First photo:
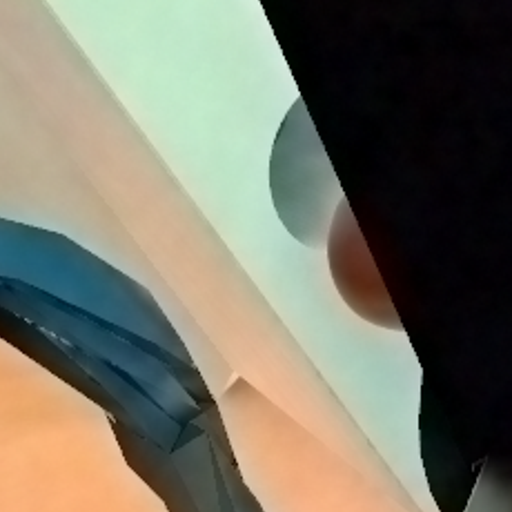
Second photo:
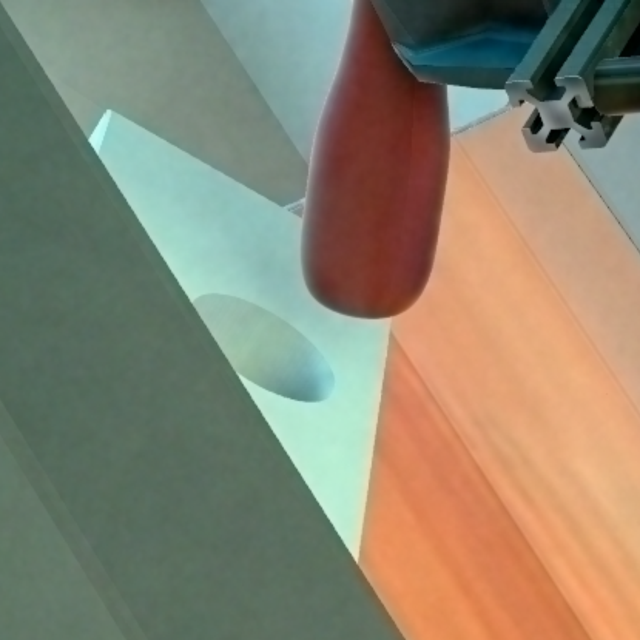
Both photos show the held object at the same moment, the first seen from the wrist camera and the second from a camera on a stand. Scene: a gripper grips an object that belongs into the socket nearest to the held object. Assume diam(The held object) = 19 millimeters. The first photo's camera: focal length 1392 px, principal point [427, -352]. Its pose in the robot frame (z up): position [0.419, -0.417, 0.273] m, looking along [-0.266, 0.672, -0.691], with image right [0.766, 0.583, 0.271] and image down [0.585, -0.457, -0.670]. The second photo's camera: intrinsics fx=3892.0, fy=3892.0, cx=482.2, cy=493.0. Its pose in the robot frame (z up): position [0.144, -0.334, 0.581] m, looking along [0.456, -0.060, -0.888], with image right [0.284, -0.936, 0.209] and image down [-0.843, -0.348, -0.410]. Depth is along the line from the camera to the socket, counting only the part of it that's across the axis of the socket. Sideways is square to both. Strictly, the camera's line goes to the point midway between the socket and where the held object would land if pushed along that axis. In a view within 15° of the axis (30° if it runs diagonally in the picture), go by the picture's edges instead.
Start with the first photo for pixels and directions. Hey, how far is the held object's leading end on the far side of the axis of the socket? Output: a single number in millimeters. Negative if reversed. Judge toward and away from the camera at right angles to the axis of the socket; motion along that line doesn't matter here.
-0.4
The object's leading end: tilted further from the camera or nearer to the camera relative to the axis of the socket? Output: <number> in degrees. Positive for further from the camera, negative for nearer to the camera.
-6
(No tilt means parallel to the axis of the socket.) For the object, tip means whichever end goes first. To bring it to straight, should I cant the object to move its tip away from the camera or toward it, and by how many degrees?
Tip away from the camera, 6°
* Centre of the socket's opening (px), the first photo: [348, 159]
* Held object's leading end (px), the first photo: [369, 250]
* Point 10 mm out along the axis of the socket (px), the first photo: [388, 177]
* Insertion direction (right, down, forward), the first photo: [-0.54, 0.09, 0.83]
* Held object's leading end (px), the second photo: [361, 294]
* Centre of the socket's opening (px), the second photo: [263, 347]
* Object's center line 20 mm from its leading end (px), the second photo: [379, 168]
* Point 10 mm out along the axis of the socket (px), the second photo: [298, 292]
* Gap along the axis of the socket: 13.1 mm
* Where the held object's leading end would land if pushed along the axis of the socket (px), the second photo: [313, 365]
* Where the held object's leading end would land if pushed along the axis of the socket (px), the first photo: [318, 222]
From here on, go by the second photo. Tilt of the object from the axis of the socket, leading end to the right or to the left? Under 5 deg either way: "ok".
Right
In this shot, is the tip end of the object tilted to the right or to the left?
It's tilted to the right.
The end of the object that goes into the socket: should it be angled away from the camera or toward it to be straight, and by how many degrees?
Toward the camera, 9°
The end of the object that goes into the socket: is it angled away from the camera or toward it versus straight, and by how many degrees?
Away from the camera, 9°
